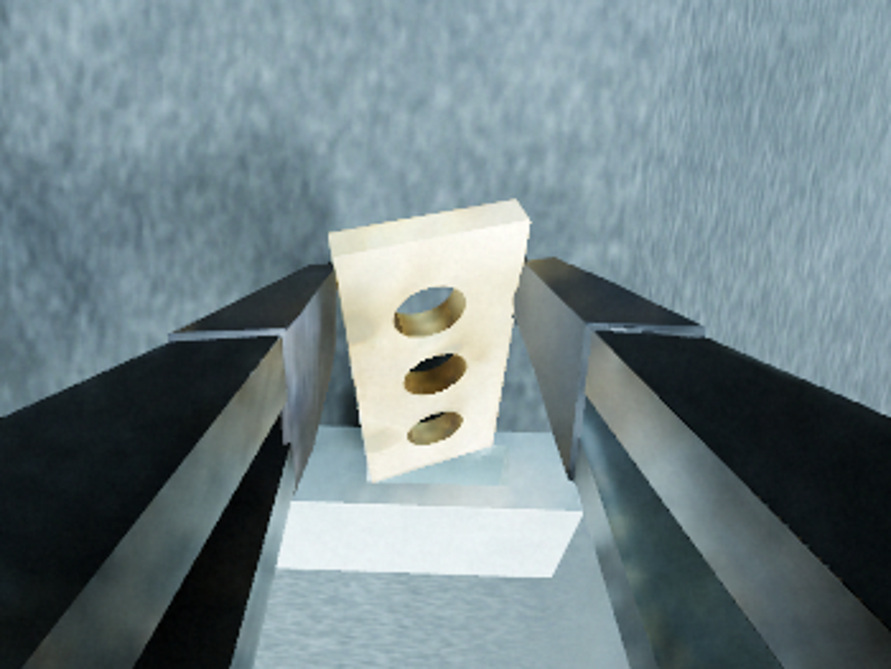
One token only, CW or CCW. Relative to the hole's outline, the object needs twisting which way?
CW
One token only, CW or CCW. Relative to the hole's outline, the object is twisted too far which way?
CCW
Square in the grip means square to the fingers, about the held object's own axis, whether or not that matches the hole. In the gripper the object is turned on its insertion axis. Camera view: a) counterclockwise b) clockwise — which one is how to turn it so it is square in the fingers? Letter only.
b
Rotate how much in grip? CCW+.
-17°
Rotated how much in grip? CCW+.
+17°
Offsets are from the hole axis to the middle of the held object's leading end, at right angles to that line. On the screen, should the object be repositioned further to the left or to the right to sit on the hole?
It should be repositioned further to the right.
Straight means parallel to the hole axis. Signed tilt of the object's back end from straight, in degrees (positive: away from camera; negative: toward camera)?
+2°
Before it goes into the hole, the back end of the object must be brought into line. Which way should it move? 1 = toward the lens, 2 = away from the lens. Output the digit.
1
